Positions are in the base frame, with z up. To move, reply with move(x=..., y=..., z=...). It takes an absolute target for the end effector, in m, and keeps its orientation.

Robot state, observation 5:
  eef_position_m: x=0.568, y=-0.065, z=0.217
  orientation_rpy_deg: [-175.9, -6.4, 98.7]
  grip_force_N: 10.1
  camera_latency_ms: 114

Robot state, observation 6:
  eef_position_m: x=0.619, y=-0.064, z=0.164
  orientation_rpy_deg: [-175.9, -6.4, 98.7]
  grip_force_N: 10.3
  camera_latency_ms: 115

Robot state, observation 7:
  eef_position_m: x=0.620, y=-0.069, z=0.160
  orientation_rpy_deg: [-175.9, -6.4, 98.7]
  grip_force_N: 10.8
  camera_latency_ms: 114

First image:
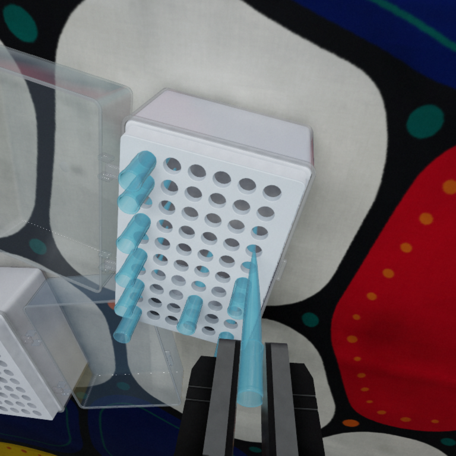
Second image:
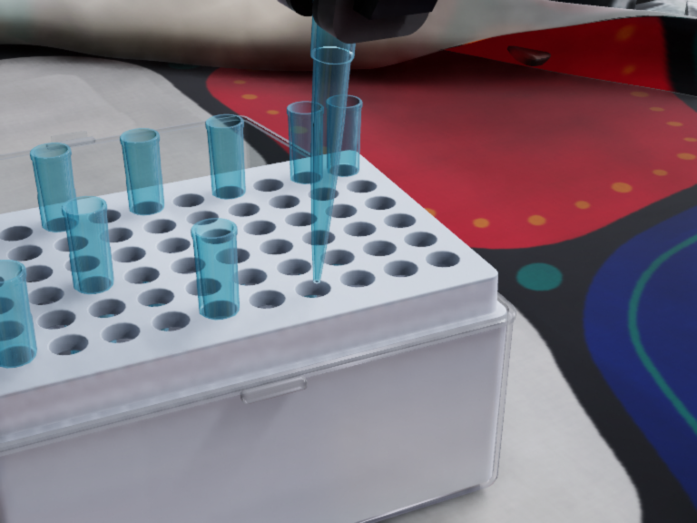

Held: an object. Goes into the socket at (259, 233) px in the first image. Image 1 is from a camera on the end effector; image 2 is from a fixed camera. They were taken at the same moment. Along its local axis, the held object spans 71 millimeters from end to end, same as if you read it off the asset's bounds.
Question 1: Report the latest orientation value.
[-175.9, -6.4, 98.7]
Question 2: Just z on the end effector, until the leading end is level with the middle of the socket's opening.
move(x=0.620, y=-0.069, z=0.158)
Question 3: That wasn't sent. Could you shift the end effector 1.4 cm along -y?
move(x=0.620, y=-0.083, z=0.160)
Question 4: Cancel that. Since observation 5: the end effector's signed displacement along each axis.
x=0.052, y=-0.004, z=-0.057
